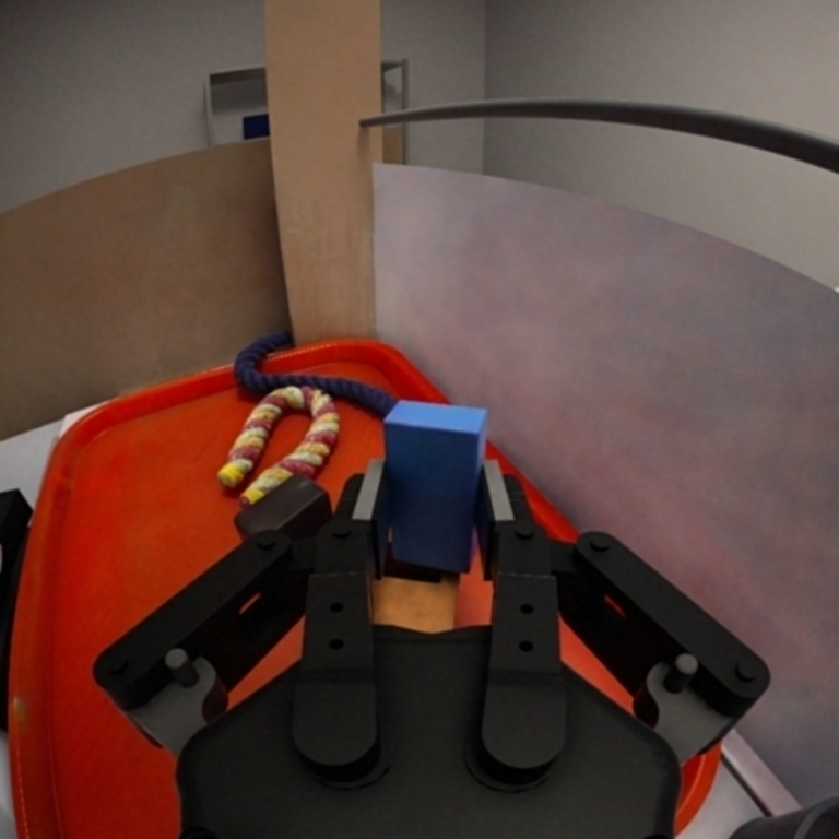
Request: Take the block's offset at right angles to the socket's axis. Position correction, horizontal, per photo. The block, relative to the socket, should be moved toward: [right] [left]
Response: Left
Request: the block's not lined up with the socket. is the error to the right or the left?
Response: to the right
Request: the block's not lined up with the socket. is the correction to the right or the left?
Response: to the left
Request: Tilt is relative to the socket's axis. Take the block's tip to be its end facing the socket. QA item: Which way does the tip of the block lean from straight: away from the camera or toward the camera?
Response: The tip leans 8° toward the camera.
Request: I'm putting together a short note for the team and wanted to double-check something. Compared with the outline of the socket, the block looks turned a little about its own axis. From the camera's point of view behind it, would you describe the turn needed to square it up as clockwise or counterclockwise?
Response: Counterclockwise
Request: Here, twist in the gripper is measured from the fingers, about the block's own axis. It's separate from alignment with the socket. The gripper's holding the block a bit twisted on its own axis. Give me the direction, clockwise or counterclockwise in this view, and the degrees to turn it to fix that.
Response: Counterclockwise, 15°
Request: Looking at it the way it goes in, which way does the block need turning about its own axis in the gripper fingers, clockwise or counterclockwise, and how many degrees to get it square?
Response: 15° counterclockwise
